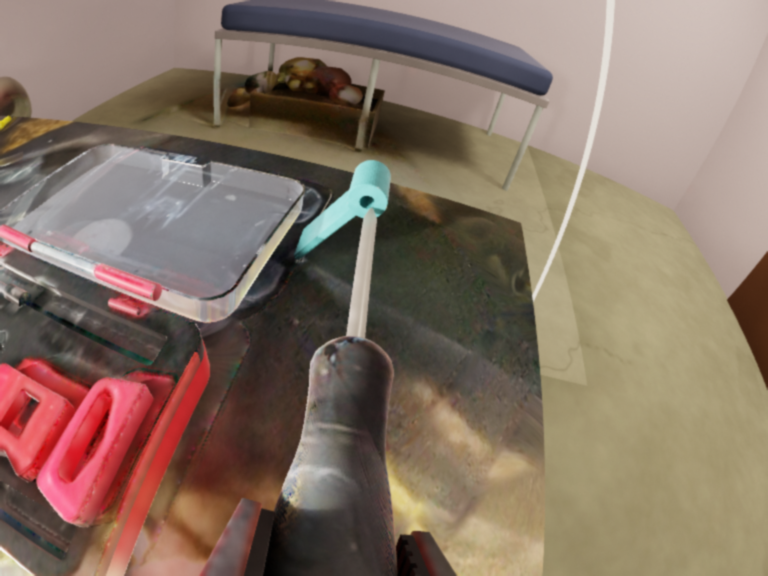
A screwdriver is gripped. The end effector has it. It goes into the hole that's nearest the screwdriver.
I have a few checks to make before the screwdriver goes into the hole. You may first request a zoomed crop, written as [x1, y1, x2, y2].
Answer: [320, 170, 420, 270]
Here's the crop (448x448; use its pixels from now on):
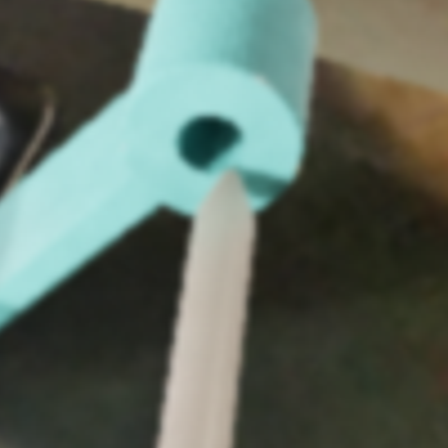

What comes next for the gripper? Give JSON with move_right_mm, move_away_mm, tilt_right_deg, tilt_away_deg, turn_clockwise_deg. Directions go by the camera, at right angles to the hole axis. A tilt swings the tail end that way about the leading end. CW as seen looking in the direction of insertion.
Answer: {"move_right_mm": -2.4, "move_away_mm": -2.6, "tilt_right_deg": -1, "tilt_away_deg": 2, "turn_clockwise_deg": 0}

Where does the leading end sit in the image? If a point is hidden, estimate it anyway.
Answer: [231, 175]

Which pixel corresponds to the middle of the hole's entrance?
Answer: [211, 144]

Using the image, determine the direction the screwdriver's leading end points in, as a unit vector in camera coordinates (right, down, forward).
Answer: [0.06, -0.69, 0.73]

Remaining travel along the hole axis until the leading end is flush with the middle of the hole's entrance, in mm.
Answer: 0.7 mm

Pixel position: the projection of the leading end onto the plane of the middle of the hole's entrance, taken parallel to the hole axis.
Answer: [231, 171]

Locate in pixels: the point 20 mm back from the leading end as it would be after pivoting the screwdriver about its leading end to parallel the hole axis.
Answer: [208, 301]

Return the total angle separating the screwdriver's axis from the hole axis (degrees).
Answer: 2
